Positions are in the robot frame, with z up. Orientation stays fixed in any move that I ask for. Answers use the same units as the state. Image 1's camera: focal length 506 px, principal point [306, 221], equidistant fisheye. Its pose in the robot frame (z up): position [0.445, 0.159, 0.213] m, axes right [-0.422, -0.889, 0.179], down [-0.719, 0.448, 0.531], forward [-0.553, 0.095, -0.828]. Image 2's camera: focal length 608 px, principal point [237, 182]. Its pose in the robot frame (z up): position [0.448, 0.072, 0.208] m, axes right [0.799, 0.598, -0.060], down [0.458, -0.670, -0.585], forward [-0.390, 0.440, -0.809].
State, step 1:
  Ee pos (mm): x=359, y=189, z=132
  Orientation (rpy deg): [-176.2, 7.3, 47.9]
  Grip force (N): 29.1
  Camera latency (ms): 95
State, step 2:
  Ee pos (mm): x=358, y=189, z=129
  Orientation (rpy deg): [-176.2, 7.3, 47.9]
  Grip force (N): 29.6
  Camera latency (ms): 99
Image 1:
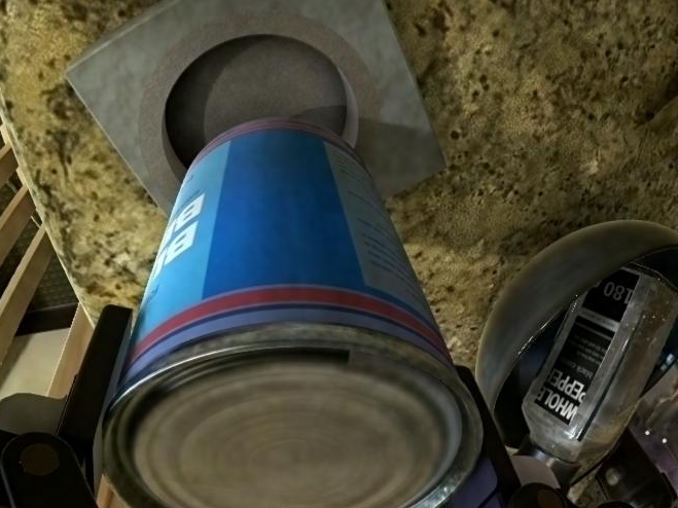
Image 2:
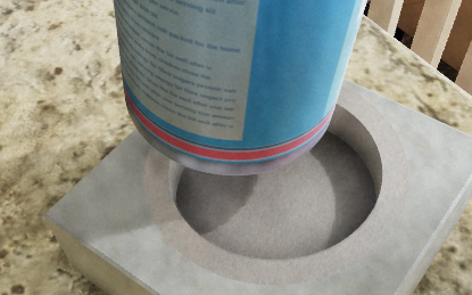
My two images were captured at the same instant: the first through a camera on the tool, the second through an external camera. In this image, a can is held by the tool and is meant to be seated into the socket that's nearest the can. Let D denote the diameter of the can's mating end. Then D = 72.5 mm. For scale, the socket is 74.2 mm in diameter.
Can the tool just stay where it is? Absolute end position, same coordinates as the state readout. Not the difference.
x=358, y=189, z=129

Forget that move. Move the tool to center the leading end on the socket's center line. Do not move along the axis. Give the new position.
x=382, y=181, z=129

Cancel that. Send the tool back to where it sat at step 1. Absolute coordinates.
x=359, y=189, z=132
